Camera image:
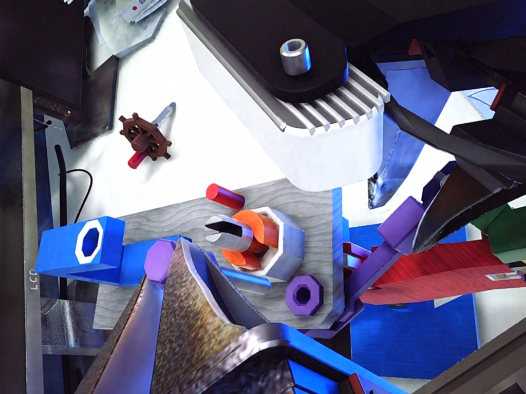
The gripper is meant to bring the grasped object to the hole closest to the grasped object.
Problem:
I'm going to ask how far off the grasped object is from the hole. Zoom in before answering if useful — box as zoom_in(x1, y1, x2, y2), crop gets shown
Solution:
zoom_in(210, 220, 340, 350)
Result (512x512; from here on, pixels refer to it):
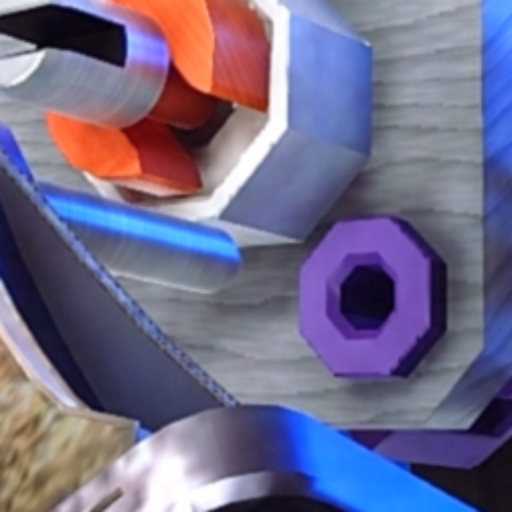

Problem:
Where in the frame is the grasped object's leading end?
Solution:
[227, 264]

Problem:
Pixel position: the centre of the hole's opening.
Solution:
[361, 295]

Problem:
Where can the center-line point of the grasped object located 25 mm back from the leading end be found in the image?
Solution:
[85, 229]

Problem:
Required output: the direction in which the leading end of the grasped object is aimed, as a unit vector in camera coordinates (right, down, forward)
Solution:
[0.56, 0.29, 0.78]

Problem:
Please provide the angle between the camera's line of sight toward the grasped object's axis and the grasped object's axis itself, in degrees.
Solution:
34°

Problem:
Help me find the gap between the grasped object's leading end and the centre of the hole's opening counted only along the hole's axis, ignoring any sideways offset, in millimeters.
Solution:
23 mm

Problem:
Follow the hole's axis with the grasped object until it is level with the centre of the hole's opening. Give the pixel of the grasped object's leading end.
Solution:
[345, 291]

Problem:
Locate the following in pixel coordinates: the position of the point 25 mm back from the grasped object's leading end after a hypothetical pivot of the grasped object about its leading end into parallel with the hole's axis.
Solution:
[72, 228]

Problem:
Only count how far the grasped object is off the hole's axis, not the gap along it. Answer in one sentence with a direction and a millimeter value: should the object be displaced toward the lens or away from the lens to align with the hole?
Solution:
It should be displaced 2 mm toward the lens.

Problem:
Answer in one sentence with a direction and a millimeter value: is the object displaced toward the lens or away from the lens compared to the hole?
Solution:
It is displaced 2 mm away from the lens.

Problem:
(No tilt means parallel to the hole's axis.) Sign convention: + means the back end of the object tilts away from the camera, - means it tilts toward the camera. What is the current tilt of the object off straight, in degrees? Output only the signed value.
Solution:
-4
